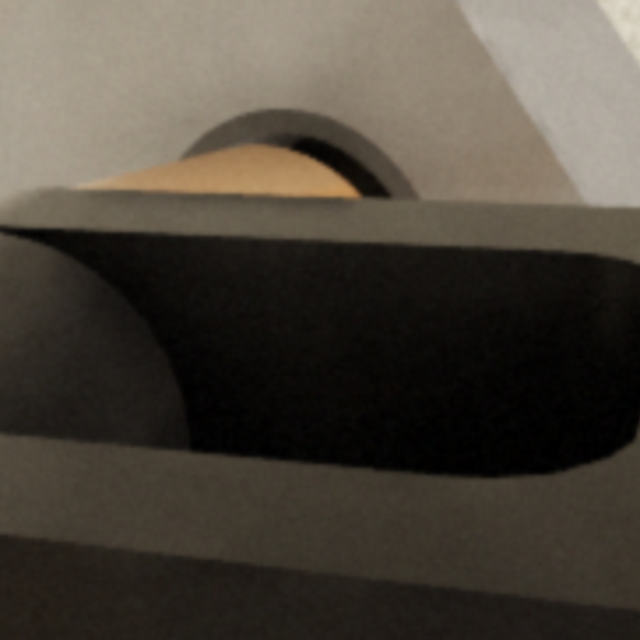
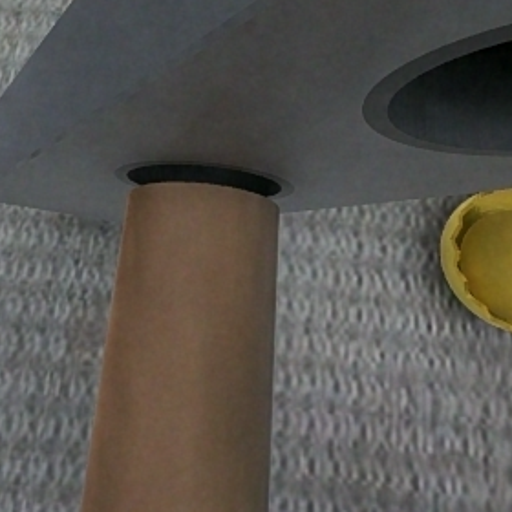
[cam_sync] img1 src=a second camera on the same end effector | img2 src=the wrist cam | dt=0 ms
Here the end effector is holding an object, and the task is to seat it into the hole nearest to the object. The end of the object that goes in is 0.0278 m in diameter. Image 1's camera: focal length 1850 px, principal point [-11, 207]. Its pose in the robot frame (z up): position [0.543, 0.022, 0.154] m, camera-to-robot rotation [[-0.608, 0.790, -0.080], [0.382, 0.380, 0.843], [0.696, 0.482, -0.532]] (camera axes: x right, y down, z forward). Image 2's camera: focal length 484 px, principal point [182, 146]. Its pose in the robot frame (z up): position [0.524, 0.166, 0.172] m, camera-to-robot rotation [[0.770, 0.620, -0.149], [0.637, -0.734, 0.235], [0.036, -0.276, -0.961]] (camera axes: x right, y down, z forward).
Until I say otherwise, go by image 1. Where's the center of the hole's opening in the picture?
[287, 283]

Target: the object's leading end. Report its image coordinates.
[266, 291]

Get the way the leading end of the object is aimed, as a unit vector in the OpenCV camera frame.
[0.60, -0.15, 0.78]

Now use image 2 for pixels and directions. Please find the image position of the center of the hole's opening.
[203, 184]

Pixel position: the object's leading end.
[202, 203]

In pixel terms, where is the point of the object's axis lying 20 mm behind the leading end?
[192, 318]

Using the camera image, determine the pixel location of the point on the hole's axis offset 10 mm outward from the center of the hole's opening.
[198, 238]

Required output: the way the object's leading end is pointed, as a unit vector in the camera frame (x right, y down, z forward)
[0.10, -0.93, 0.34]

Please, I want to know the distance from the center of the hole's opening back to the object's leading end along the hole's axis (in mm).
3.6

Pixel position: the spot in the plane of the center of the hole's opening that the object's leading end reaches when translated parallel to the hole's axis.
[204, 184]

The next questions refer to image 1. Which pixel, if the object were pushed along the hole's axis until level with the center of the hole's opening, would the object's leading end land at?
[287, 285]

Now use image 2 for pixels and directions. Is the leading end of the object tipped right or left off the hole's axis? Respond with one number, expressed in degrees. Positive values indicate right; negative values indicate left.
0

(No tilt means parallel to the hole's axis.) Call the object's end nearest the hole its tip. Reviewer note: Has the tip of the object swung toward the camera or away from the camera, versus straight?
The tip has swung 4° away from the camera.
